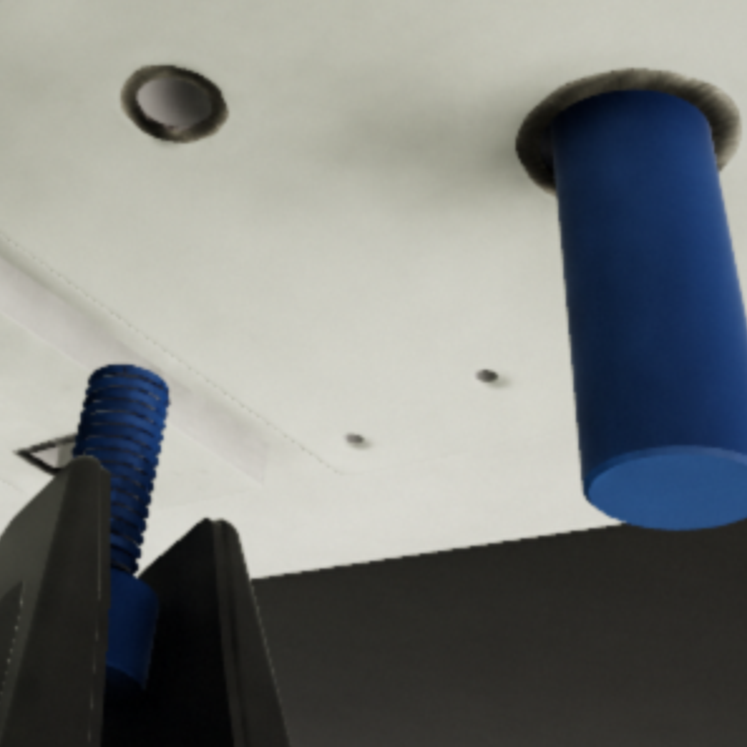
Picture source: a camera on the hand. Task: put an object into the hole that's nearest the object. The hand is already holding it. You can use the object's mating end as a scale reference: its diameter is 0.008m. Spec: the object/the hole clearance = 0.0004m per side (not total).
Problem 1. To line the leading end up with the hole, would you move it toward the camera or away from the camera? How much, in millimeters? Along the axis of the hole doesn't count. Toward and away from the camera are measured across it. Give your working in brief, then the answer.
Leading end at (130, 386), hole at (173, 105)
Gap along the axis ≈ 38.7 mm
Pushed straight in, it lands at (192, 93)
Its miss has a component of 15.8 px toward the camera
Scale that way ≈ 5.87 px/mm
Offset = 15.8 / 5.87 = 2.7 mm
Answer: 2.7 mm away

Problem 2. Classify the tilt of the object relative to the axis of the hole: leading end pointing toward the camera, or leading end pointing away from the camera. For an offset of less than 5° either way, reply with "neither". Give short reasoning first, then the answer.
If it were straight, the object would be seen about 62° from end-on
It's seen about 61° from end-on
Its tail end leans 62 - 61 = 1° toward the camera, so its leading end points away from the camera
Answer: neither

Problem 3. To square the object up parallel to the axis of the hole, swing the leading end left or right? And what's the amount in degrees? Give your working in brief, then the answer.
Leading end at (130, 386)
10 mm back along its center line: (110, 480)
If it were straight, that would be at (109, 481)
The difference has a component of 0.5 px right
At about 10.99 px/mm, that's 0.5 / 10.99 = 0.0 mm
Its tail end leans asin(0.0 / 10) = 0° that way
Answer: 0°

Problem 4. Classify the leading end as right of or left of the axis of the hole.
right

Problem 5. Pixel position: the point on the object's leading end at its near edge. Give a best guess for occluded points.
(134, 365)

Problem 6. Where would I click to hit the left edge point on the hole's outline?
(135, 97)

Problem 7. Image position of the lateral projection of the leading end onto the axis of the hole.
(108, 394)
